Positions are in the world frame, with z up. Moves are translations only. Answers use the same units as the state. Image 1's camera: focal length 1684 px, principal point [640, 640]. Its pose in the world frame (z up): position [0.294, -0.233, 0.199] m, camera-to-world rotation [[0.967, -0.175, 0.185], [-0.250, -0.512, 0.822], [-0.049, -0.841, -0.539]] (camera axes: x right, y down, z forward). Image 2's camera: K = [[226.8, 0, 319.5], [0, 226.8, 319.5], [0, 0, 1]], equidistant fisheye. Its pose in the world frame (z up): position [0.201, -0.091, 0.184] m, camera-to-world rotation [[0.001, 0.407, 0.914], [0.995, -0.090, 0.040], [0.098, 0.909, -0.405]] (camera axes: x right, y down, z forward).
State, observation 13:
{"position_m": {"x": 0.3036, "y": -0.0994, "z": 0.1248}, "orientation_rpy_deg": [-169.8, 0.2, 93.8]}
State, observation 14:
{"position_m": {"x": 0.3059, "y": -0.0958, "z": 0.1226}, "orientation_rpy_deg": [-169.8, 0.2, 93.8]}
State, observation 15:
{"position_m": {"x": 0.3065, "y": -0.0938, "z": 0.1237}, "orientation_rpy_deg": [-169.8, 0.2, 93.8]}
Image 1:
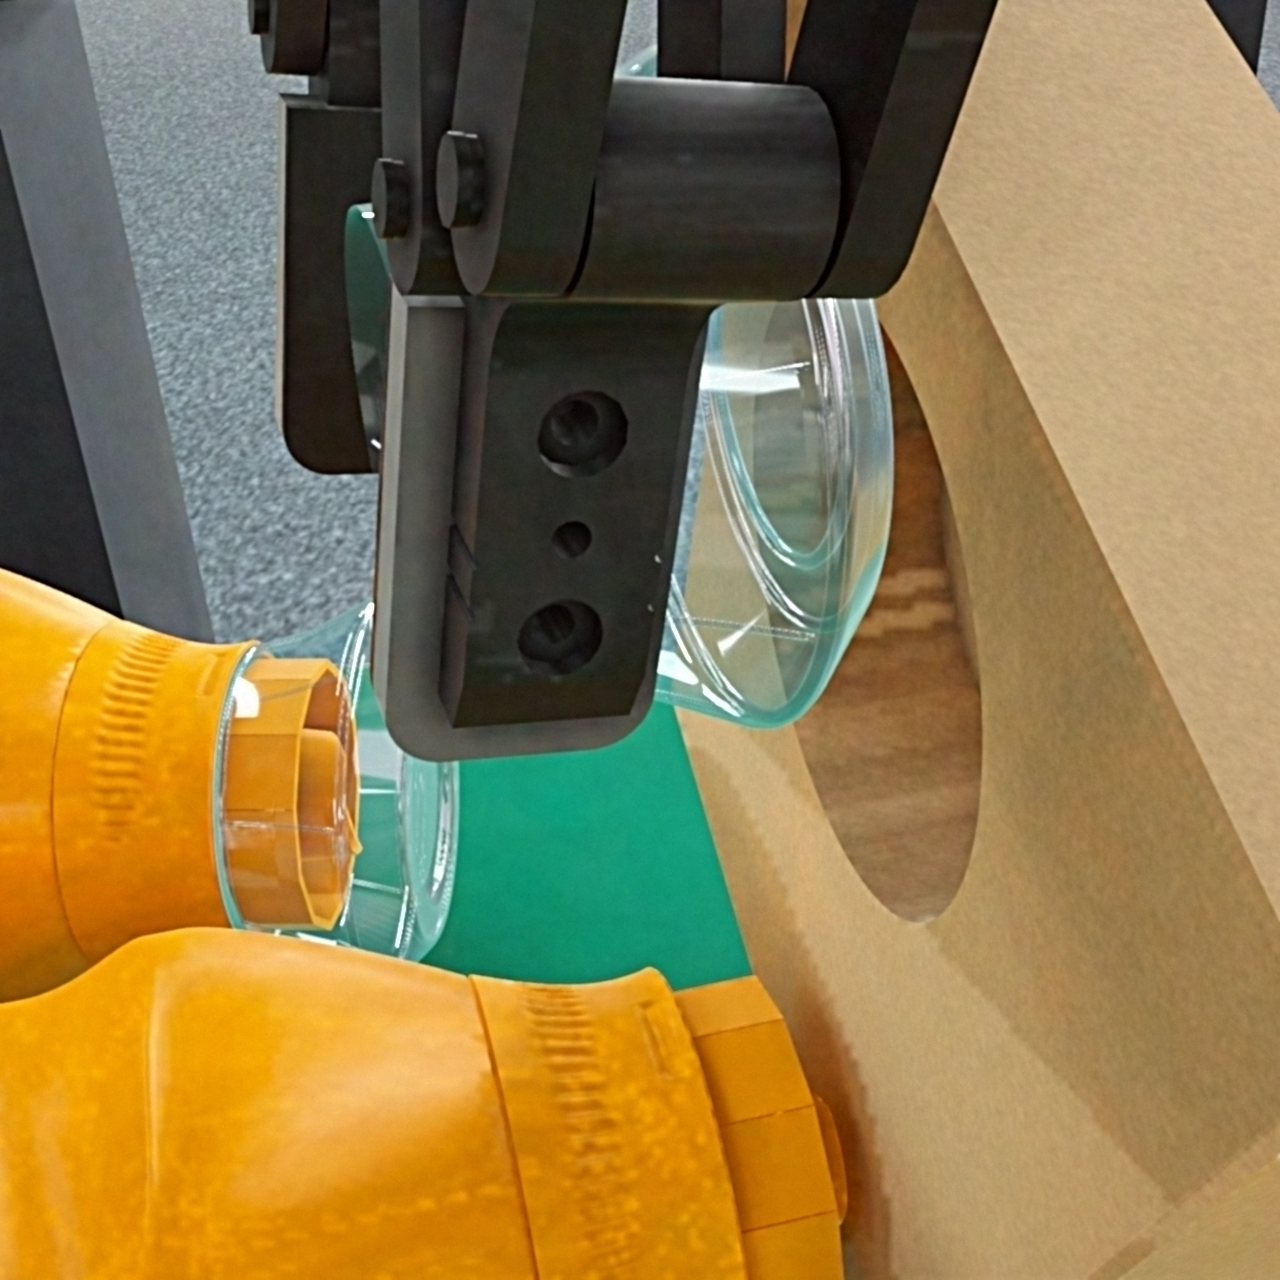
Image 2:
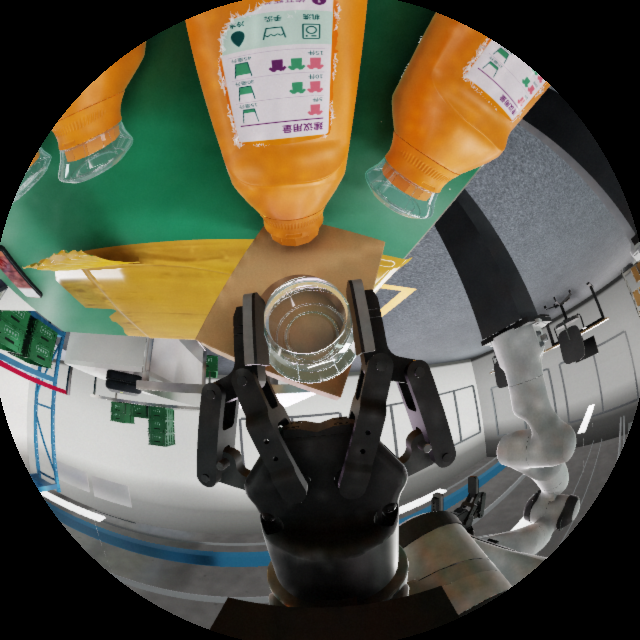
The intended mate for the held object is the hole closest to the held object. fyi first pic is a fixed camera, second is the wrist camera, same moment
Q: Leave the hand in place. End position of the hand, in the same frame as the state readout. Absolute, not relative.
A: {"x": 0.3065, "y": -0.0938, "z": 0.1237}
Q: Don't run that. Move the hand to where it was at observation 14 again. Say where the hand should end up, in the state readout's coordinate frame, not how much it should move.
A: {"x": 0.3059, "y": -0.0958, "z": 0.1226}
